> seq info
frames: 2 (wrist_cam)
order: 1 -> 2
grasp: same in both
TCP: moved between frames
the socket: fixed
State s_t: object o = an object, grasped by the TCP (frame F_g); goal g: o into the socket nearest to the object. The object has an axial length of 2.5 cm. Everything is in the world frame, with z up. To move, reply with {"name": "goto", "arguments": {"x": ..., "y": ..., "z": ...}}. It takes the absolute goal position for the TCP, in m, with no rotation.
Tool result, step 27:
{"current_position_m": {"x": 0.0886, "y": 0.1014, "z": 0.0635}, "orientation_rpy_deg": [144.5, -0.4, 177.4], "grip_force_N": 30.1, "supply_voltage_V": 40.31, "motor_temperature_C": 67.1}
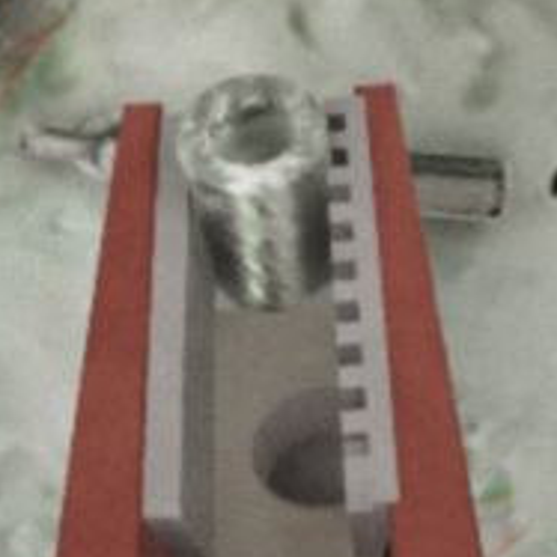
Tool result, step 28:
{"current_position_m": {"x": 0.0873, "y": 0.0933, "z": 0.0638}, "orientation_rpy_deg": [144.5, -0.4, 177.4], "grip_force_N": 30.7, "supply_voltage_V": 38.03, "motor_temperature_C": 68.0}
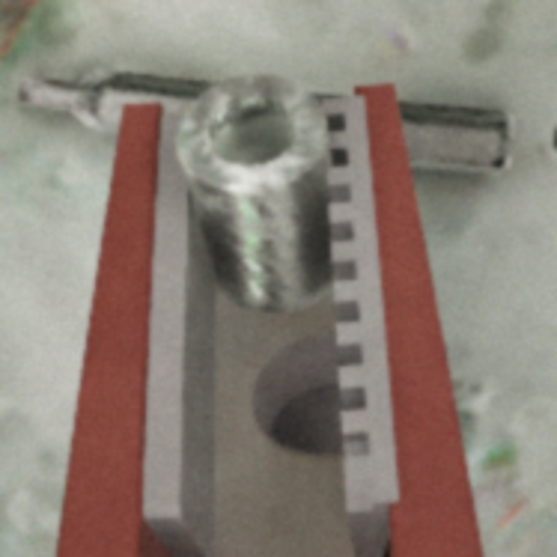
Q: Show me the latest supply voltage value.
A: 38.03 V

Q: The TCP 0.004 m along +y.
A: {"name": "goto", "arguments": {"x": 0.0873, "y": 0.0973, "z": 0.0638}}
